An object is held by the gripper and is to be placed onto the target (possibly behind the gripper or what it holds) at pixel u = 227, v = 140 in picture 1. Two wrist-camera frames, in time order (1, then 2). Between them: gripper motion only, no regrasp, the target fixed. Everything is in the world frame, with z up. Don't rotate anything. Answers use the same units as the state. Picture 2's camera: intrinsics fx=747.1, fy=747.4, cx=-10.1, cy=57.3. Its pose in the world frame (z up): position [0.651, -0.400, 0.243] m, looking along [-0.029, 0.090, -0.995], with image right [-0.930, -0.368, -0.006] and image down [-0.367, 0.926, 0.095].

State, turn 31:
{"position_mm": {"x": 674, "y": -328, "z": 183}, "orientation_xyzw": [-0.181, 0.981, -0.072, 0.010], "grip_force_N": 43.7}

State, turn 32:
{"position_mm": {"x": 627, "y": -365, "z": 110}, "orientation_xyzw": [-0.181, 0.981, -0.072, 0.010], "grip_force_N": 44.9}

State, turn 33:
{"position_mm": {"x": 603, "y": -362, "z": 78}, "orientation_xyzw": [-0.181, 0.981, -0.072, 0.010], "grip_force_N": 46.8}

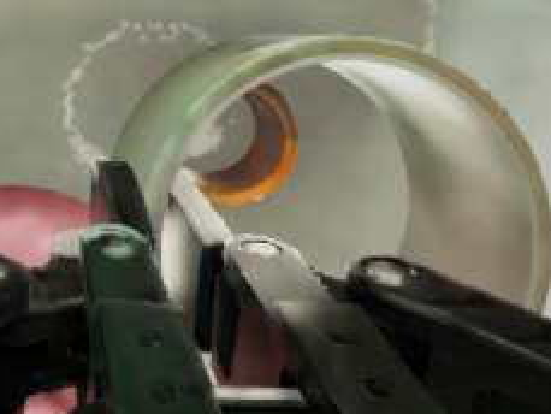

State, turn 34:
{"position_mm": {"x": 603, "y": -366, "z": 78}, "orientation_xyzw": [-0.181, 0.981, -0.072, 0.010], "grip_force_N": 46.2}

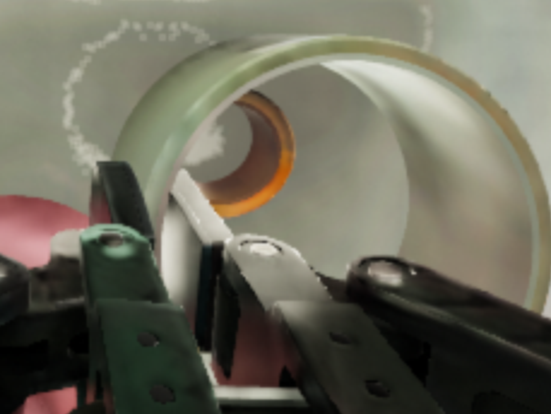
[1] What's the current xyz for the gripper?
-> {"x": 603, "y": -366, "z": 78}

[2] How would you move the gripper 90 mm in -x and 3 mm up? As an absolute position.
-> {"x": 513, "y": -366, "z": 81}

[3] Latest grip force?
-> 46.2 N
